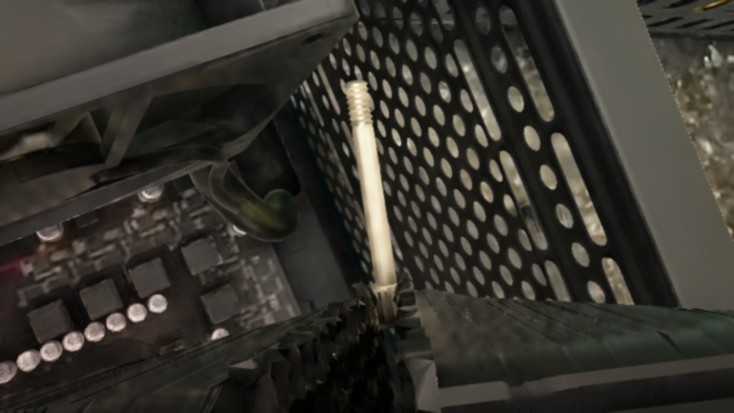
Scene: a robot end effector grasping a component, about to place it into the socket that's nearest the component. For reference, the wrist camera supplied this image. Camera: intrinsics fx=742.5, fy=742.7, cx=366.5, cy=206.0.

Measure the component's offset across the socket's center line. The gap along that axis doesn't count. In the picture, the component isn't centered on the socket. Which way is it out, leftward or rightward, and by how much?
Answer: Rightward, 3.2 mm
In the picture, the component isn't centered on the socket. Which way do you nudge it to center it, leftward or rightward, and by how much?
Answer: Leftward, 3.2 mm
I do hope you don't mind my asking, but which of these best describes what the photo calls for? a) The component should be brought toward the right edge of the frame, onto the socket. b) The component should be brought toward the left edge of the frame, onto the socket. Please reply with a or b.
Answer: b
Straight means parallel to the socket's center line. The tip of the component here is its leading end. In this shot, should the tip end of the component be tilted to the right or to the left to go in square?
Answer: It should be tilted to the left.
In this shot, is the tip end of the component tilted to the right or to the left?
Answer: It's tilted to the right.
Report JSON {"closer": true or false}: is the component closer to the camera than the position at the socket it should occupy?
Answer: {"closer": true}
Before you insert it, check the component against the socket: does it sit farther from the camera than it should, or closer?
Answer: Closer
